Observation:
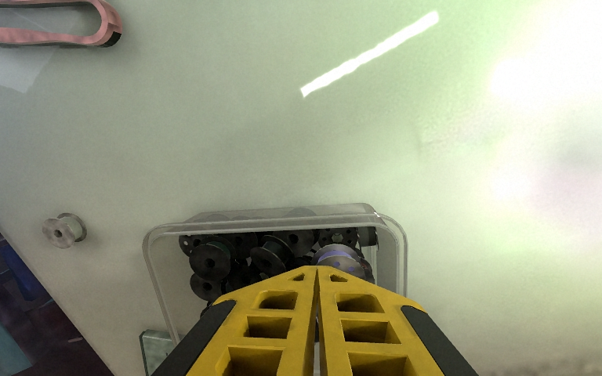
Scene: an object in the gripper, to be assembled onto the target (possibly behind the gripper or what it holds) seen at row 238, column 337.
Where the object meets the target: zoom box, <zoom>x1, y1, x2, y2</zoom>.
<zoom>290, 180, 430, 320</zoom>
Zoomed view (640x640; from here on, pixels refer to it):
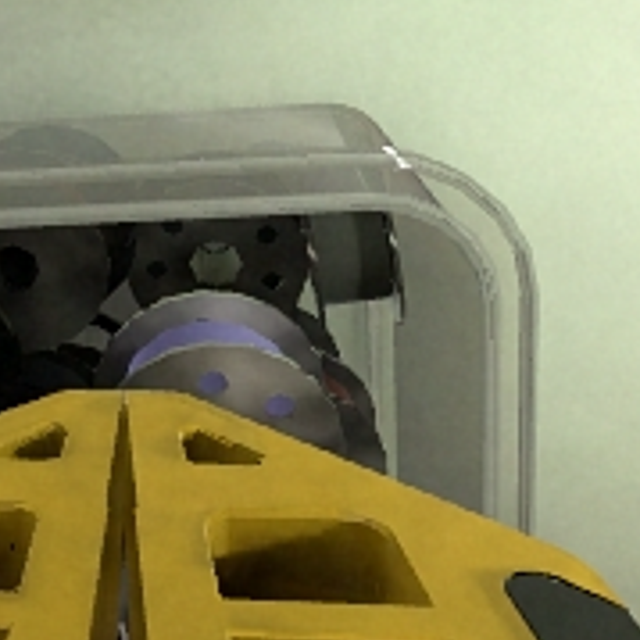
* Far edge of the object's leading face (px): [213, 492]
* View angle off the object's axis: 34 degrees
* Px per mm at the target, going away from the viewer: 7.8
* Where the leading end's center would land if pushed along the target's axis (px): [203, 243]

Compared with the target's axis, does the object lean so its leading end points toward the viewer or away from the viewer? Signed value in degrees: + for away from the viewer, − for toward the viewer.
1

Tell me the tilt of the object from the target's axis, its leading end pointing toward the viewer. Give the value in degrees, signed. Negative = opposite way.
-1

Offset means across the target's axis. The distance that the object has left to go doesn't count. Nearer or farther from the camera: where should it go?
farther

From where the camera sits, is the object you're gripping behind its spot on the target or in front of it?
In front

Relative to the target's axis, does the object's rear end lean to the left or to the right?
Right

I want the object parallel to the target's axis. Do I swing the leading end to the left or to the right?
Right
